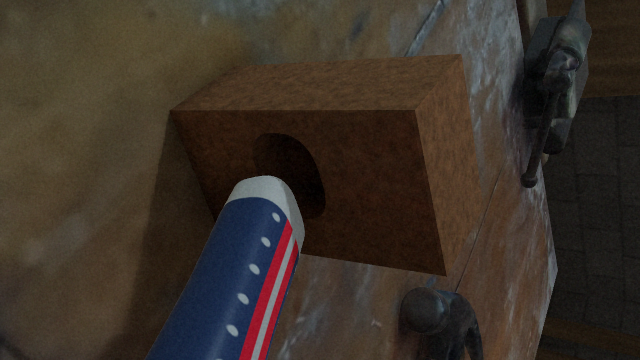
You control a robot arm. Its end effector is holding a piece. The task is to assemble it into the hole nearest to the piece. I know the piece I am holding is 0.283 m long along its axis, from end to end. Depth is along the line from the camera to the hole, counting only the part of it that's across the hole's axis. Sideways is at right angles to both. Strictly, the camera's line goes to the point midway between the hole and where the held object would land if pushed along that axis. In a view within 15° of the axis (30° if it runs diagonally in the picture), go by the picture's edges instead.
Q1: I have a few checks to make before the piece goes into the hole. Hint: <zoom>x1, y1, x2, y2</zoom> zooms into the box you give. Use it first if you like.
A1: <zoom>10, 50, 320, 360</zoom>
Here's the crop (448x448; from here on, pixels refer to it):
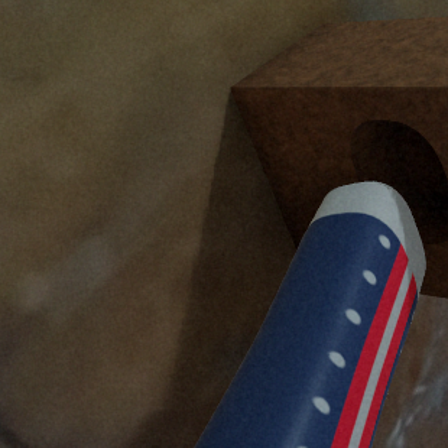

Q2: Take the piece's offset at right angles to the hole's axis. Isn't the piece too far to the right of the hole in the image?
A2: Yes

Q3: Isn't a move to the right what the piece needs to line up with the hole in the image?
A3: No

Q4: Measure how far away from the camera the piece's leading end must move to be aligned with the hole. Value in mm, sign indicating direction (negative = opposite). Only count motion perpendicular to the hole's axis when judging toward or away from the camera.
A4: -2.1

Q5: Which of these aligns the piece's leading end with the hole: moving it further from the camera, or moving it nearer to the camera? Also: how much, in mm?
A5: nearer, 2.1 mm

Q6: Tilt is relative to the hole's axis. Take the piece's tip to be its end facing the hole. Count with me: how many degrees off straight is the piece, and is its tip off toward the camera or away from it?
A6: 16 degrees, away from the camera.

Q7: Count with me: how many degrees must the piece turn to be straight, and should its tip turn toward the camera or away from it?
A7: 16 degrees, toward the camera.

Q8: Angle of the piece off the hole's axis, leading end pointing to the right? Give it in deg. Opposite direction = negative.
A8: -13

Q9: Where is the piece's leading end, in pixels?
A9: [379, 227]

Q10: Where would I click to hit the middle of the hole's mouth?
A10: [402, 184]

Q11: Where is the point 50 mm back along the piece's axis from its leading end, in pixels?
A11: [315, 381]

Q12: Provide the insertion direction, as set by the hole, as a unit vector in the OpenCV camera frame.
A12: [0.49, -0.54, 0.69]

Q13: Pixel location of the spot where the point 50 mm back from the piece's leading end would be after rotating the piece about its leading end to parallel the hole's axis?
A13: [238, 375]

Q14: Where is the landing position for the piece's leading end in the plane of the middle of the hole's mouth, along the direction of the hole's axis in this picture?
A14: [407, 197]
